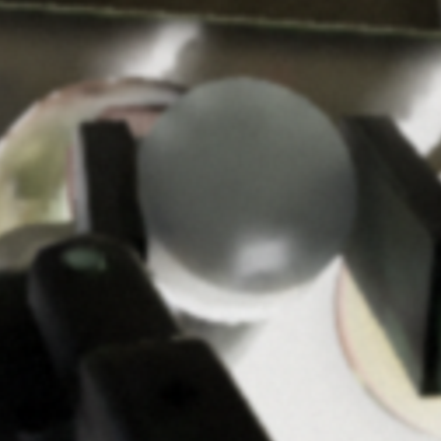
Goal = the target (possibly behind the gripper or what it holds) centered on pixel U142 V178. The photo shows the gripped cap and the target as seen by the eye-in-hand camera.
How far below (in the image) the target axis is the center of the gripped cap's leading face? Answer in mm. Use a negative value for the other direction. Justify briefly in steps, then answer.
Lower end at (226, 215), target at (142, 178)
Gap along the axis ≈ 7.3 mm
Pushed straight on, it lands at (220, 222)
Its miss has a component of 44.7 px down in the image
Scale that way ≈ 6.47 px/mm
Offset = 44.7 / 6.47 = 6.9 mm
Answer: 6.9
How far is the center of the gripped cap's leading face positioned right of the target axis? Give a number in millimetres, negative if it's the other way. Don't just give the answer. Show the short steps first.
Lower end at (226, 215), target at (142, 178)
Gap along the axis ≈ 7.3 mm
Pushed straight on, it lands at (220, 222)
Its miss has a component of 76.3 px right
Scale that way ≈ 6.43 px/mm
Offset = 76.3 / 6.43 = 11.9 mm
Answer: 11.9
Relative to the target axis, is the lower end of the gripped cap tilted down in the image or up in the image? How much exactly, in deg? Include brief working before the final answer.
Lower end at (226, 215)
20 mm back along its center line: (251, 181)
If it were straight, that would be at (245, 192)
The difference has a component of 11.1 px up in the image
At about 7.55 px/mm, that's 11.1 / 7.55 = 1.5 mm
Its top leans asin(1.5 / 20) = 4° that way, so its lower end points down in the image
Answer: Down, 4°
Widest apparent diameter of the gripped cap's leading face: 214 px
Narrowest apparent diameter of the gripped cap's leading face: 198 px
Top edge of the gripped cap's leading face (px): (219, 115)
